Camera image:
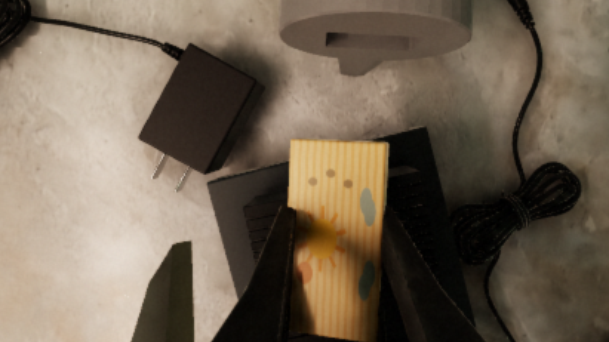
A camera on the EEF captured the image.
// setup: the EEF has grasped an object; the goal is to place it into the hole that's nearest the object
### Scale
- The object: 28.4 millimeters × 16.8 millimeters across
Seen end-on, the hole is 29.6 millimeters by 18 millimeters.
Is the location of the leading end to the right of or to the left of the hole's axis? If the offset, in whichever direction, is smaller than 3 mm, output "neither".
Left
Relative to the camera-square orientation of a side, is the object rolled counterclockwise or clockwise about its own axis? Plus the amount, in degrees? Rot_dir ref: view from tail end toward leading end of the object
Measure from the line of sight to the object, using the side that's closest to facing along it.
10° counterclockwise
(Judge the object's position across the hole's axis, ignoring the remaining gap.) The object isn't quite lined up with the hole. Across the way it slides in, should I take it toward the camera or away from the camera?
away
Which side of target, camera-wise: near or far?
Near.
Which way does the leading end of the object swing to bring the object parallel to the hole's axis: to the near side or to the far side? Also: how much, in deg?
0°
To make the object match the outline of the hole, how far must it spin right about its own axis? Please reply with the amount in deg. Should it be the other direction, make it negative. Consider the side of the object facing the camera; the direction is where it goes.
14
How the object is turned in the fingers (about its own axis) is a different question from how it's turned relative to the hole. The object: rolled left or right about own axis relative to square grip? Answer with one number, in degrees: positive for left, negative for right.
15
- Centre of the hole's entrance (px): [372, 42]
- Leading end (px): [341, 140]
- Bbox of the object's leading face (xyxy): [289, 138, 389, 142]
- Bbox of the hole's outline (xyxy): [325, 32, 426, 50]
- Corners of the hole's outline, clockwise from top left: [326, 32], [426, 37], [411, 50], [325, 46]
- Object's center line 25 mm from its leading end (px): [338, 219]
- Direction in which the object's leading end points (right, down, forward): [0.04, -1.00, -0.03]
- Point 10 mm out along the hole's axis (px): [370, 73]
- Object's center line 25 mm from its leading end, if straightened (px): [338, 220]
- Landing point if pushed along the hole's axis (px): [346, 37]
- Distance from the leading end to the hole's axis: 0.94 cm
